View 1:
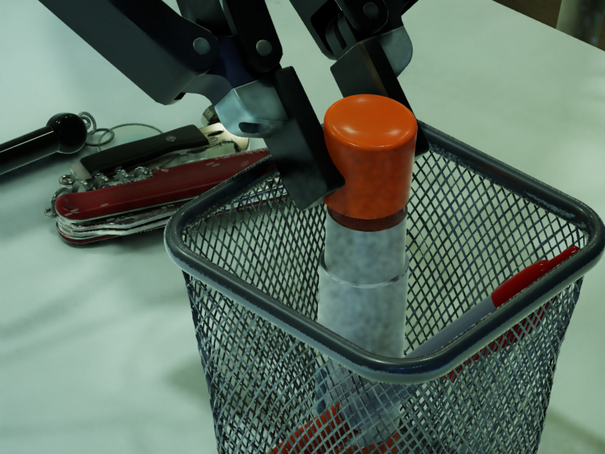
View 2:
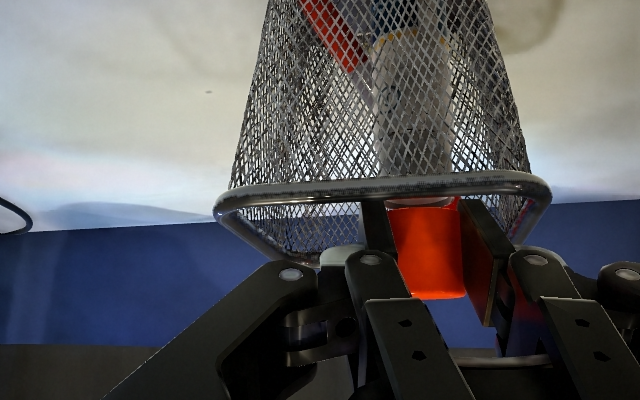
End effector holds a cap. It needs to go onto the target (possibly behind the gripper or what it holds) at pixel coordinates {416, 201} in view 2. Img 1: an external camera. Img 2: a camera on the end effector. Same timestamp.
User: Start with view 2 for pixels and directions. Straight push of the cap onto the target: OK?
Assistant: No. Swing the cap's back end 4.0° closer to the camera, pivoting on its leading end. Shift the cap 1.7 mm farther from the camera. Then slide it straight on.
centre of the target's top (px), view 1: (367, 207)
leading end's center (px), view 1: (363, 190)
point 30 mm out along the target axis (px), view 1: (371, 121)
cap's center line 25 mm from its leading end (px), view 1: (371, 120)
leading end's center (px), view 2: (417, 216)
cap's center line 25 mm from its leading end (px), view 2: (420, 296)
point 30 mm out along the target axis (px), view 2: (421, 295)
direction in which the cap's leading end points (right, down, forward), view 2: [0.00, -0.97, 0.23]
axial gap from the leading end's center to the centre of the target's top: 5.4 mm
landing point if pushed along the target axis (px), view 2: (416, 199)
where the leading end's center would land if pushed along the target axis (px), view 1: (362, 205)
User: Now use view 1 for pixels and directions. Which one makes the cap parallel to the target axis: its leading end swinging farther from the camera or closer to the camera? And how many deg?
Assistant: closer, 2.7°
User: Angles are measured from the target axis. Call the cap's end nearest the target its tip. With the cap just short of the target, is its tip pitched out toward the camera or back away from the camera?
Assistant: Back away from the camera
